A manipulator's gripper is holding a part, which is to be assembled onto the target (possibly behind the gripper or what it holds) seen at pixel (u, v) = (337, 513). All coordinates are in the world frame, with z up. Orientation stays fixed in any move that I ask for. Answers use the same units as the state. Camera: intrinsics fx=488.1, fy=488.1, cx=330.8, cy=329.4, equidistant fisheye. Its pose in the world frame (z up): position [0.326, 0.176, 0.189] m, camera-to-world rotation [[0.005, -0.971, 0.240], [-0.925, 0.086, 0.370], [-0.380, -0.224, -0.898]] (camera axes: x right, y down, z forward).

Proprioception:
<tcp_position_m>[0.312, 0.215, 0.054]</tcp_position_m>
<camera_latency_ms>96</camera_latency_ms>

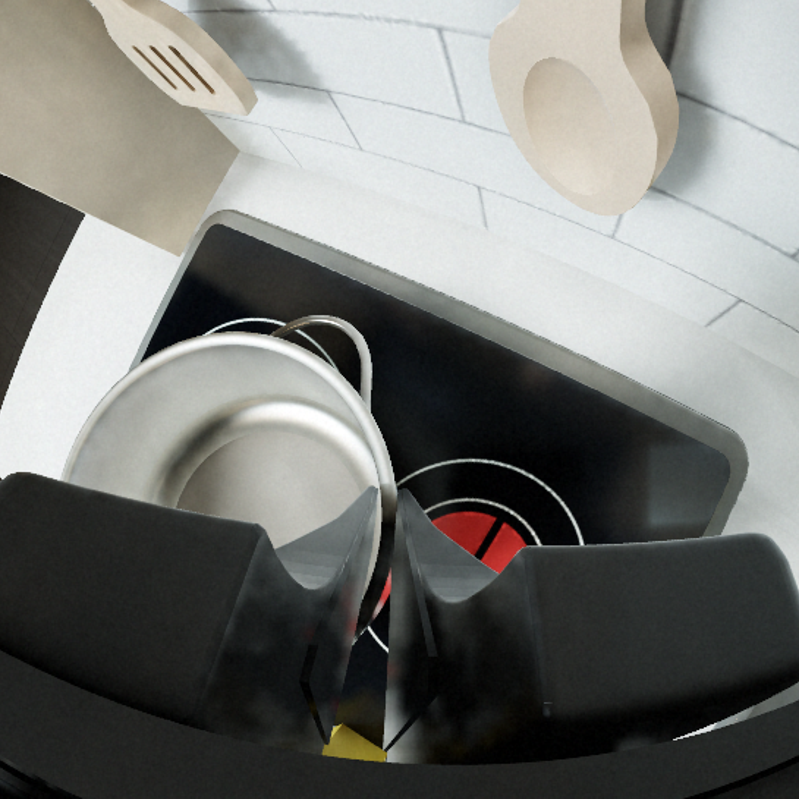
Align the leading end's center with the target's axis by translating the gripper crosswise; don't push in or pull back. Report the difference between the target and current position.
[0.007, -0.024, 0.000]
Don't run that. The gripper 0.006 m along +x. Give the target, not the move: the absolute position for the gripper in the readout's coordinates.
[0.318, 0.215, 0.054]
